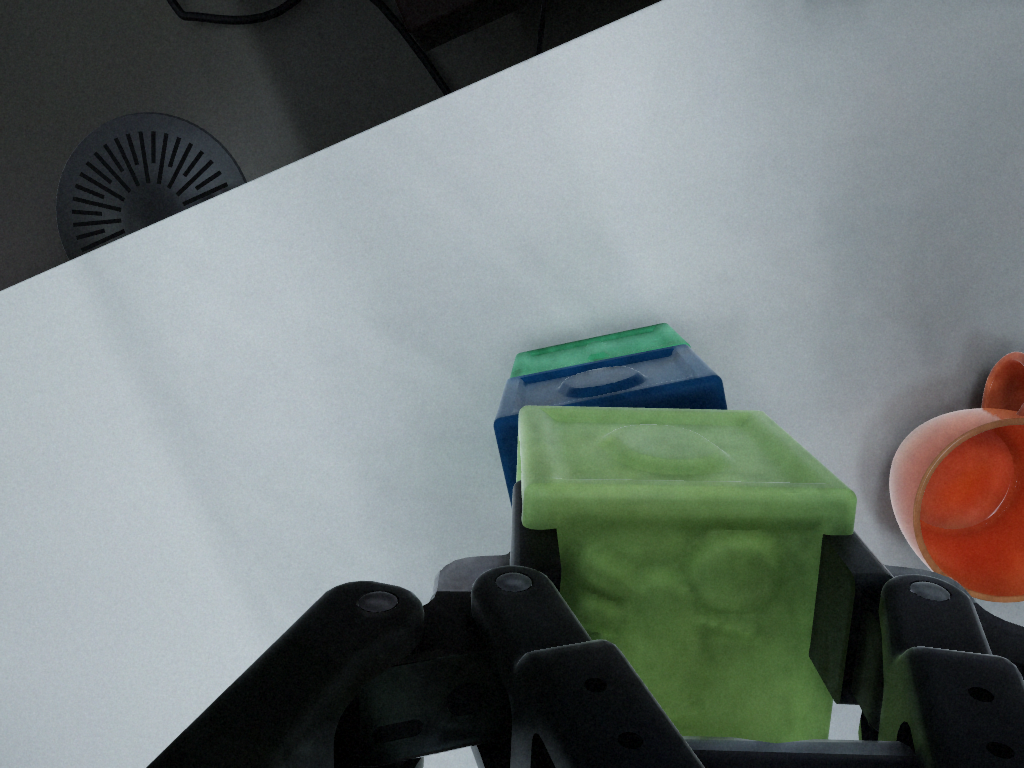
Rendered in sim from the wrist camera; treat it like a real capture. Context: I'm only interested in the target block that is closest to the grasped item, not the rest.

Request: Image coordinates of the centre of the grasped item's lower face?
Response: [634, 522]
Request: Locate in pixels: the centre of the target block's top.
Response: [627, 509]
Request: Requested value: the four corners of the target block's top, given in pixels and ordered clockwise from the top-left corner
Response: [491, 420], [722, 374], [761, 596], [538, 635]
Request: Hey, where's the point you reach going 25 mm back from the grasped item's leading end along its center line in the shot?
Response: [652, 569]
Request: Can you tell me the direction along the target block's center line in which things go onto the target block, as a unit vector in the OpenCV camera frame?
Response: [0.05, -0.19, 0.98]
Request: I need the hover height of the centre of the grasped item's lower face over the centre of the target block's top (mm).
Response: 9
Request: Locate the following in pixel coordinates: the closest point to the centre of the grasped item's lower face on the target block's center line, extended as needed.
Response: [630, 521]
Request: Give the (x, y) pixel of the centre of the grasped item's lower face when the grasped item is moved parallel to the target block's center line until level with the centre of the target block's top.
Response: [631, 509]
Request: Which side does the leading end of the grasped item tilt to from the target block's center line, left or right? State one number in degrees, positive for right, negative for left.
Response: -3
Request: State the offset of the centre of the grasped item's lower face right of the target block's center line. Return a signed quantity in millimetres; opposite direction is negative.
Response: 1
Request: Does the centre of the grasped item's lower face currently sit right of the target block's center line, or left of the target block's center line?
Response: Right
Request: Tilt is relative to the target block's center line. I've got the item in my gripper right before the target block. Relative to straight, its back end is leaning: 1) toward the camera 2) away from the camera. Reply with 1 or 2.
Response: 2
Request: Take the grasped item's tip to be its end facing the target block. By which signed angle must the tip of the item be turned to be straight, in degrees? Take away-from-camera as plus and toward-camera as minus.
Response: +3°
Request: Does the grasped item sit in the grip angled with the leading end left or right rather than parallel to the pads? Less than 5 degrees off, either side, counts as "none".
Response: none
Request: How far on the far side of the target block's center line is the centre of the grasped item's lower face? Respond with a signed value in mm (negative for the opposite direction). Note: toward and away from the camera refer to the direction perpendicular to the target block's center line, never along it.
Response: 0
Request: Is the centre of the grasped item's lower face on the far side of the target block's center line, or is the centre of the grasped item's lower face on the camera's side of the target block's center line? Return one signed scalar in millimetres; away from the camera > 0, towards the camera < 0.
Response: 0
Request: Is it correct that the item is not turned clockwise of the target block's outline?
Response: No
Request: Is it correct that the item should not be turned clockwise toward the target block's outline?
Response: Yes
